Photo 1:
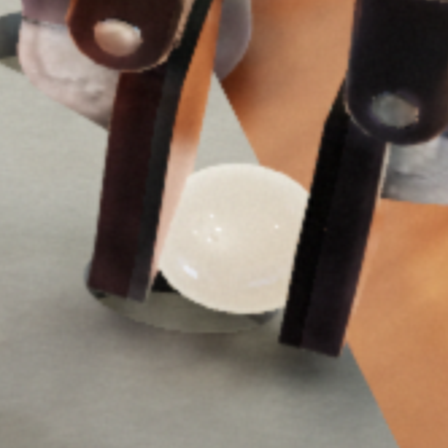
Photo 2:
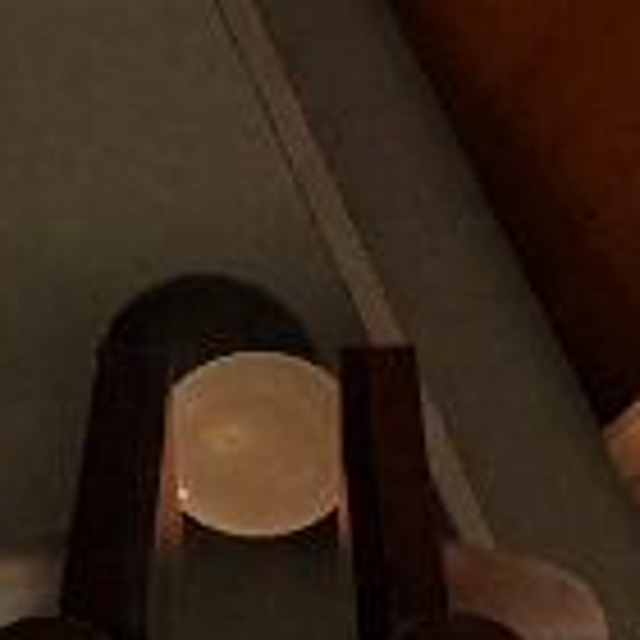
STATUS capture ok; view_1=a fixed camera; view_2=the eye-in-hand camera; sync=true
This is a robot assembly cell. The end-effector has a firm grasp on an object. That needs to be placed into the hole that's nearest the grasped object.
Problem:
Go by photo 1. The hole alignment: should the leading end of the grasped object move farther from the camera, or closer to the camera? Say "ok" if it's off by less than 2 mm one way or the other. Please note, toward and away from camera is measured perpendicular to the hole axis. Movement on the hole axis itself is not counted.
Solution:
Farther

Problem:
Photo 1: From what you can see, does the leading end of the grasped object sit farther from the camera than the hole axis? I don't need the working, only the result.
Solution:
No

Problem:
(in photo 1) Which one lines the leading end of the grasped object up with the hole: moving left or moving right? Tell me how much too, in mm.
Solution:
5 mm left

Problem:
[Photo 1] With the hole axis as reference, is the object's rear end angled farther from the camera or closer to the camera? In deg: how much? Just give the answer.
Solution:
21° closer

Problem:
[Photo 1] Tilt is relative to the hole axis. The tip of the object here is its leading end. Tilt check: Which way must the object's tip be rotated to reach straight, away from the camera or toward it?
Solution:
The tip must be rotated 21° toward the camera.
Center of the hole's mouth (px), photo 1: (182, 288)
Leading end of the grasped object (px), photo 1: (235, 263)
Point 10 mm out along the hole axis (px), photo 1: (196, 208)
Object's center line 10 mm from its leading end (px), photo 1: (246, 202)
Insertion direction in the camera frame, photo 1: [-0.17, 0.90, 0.40]
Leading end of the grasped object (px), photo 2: (258, 419)
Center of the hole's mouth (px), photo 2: (204, 384)
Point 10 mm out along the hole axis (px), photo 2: (193, 413)
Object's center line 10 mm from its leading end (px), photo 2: (256, 486)
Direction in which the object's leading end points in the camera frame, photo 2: [0.06, -0.59, 0.81]
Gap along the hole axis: 5 mm
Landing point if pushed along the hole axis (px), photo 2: (262, 403)
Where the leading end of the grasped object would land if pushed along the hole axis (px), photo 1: (228, 305)

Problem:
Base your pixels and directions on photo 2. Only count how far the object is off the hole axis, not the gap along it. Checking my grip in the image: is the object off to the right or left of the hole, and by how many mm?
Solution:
Right, 6 mm
